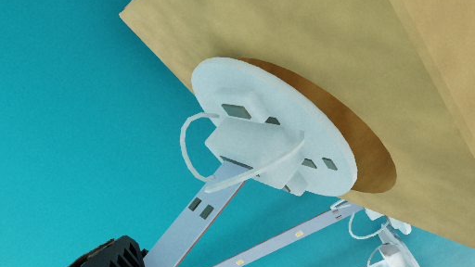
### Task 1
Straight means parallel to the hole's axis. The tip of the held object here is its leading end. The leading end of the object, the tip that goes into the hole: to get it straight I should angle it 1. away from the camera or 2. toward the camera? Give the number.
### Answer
2

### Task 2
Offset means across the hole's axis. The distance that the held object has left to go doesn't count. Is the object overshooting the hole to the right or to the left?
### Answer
left

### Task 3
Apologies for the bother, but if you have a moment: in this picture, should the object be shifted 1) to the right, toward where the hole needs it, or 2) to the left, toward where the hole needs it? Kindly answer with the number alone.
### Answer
1
